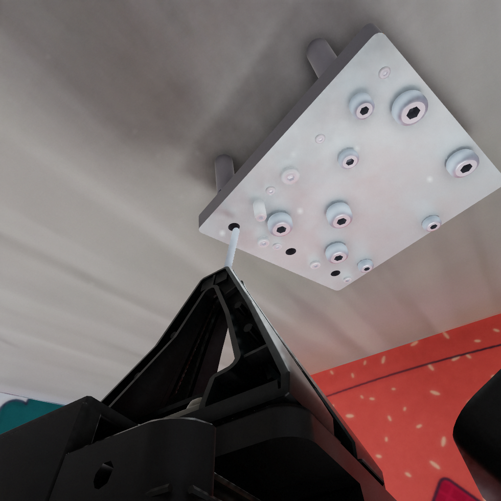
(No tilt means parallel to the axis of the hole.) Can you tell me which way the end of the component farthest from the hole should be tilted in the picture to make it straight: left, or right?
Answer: Right
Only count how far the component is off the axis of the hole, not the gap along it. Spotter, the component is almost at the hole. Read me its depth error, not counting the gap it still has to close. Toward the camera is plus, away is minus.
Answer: +6.5 mm
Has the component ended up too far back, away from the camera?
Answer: No
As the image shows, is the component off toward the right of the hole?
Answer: Yes
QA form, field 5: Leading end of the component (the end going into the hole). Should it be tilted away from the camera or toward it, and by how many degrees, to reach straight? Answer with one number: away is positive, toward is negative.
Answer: -9°
